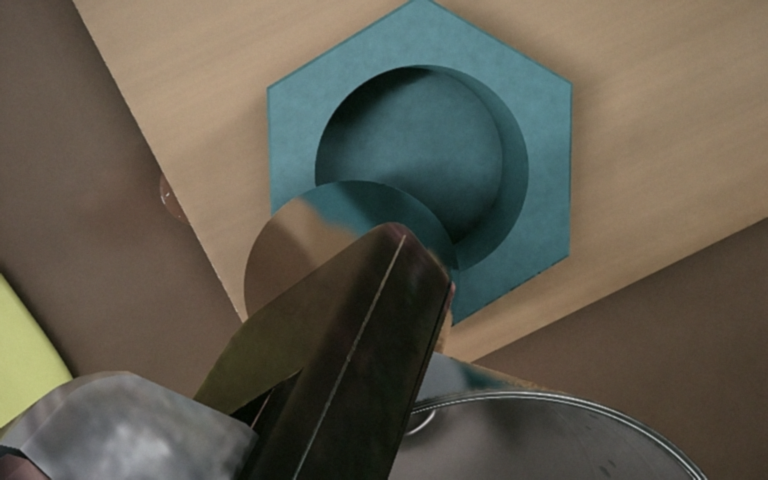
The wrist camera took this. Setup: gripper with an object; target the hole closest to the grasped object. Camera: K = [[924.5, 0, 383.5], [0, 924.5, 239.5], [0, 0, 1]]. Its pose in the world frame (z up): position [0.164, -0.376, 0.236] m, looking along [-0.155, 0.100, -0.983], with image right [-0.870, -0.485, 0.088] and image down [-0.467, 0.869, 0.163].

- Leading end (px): (353, 287)
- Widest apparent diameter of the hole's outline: 216 px
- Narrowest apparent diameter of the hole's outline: 212 px
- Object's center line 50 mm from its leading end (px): (385, 374)
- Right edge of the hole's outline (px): (528, 173)
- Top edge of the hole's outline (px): (423, 64)
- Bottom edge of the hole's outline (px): (422, 280)
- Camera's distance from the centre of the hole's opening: 19.4 cm
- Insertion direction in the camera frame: [-0.09, -0.16, 0.98]
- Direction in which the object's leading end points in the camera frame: [-0.13, -0.22, 0.97]
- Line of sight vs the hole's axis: 9 degrees
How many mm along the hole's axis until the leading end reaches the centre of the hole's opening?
Can't tell exactly when looking along the axis: about 0 to 17 mm. A side view would help.
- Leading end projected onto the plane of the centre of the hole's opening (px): (351, 281)
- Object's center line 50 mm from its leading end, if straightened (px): (371, 357)
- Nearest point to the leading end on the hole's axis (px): (426, 177)
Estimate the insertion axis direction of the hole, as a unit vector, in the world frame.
[0.00, 0.00, -1.00]
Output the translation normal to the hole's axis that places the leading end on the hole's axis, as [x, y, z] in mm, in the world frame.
[-2.2, -27.0, 0.0]
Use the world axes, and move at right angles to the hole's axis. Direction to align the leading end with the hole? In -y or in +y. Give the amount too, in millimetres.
-y, 27 mm
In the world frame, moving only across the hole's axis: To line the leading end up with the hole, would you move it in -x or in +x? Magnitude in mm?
-x, 2 mm
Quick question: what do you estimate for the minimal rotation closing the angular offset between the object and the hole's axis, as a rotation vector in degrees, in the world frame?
[2, 4, 0]
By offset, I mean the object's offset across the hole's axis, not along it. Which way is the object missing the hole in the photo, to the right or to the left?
It's missing it to the left.
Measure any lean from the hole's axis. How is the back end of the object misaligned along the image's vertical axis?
Tilted down
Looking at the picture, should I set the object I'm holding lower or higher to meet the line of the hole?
higher
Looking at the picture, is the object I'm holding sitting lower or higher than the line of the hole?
lower
